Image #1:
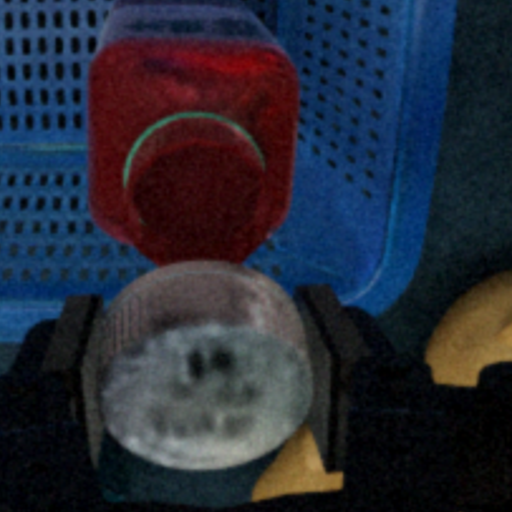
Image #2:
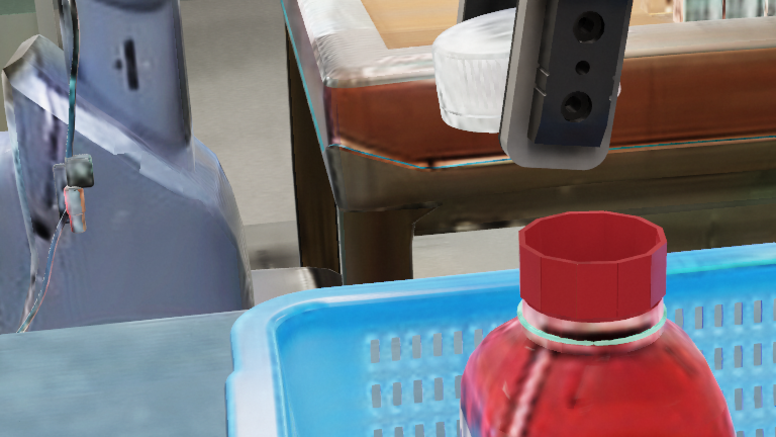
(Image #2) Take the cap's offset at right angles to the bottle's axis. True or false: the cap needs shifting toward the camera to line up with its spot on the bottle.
False

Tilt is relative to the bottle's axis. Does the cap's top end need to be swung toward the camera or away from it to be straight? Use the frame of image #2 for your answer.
The top end needs to be swung away from the camera.

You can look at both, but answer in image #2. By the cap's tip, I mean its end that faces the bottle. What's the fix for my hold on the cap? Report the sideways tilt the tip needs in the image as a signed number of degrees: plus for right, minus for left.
-7°

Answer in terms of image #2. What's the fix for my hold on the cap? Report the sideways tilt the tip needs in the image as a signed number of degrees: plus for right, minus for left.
-7°

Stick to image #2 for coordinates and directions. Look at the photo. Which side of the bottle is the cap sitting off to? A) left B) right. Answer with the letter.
A

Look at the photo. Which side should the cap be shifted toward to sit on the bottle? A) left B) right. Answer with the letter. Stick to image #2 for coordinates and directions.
B

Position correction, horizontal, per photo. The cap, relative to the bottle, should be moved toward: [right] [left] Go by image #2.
Right
